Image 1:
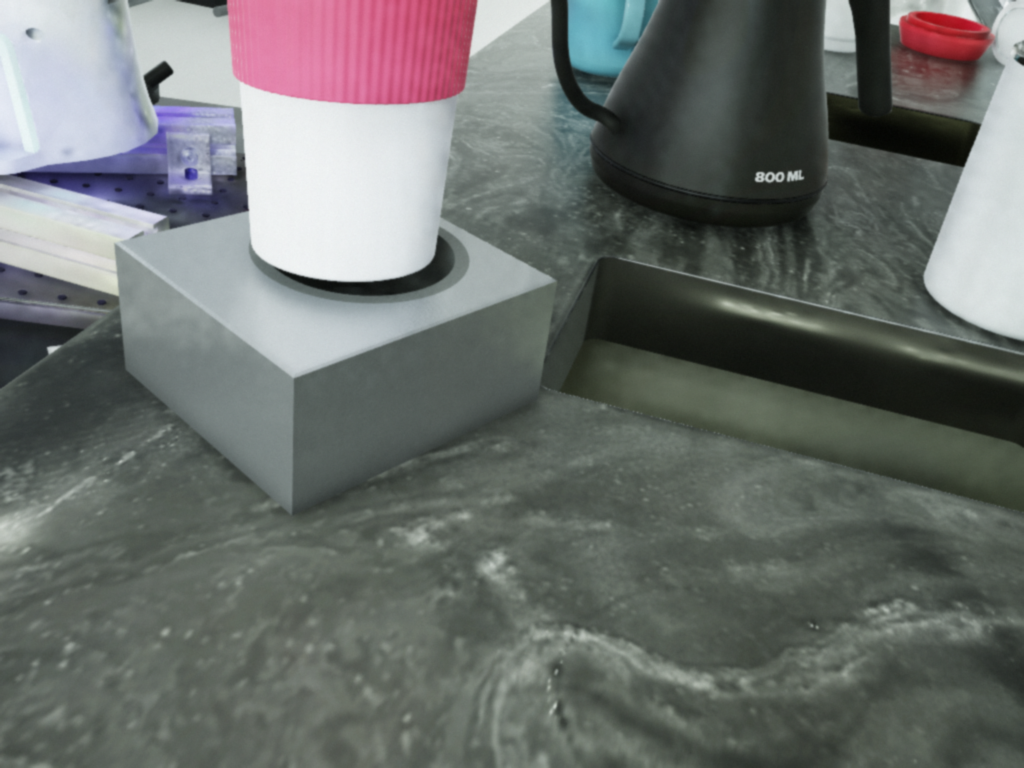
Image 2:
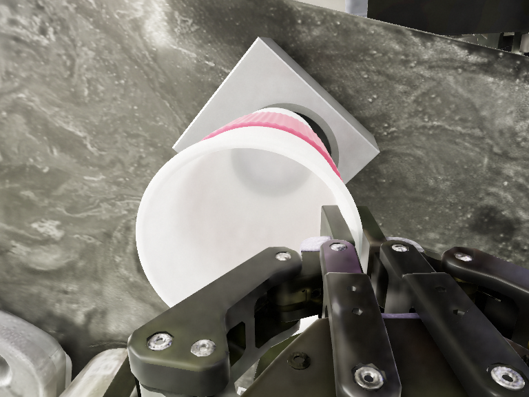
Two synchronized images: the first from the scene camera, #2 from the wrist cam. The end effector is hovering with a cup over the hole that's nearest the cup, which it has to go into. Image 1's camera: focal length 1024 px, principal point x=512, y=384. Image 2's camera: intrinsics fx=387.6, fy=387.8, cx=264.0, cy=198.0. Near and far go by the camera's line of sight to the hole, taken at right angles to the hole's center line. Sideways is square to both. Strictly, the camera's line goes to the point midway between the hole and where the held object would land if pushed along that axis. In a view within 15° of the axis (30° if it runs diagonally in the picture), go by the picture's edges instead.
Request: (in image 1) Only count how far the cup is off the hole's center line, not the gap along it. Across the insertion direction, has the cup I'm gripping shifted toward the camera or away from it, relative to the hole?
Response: It has shifted toward the camera.

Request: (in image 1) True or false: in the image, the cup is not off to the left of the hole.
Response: False

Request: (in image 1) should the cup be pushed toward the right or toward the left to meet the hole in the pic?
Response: toward the right

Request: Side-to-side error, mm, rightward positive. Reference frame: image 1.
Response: -6 mm

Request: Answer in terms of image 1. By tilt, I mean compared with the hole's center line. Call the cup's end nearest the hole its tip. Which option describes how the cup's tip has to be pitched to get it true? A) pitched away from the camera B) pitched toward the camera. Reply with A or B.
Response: A

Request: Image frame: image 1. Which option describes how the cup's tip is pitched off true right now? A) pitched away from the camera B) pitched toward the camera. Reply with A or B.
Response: B
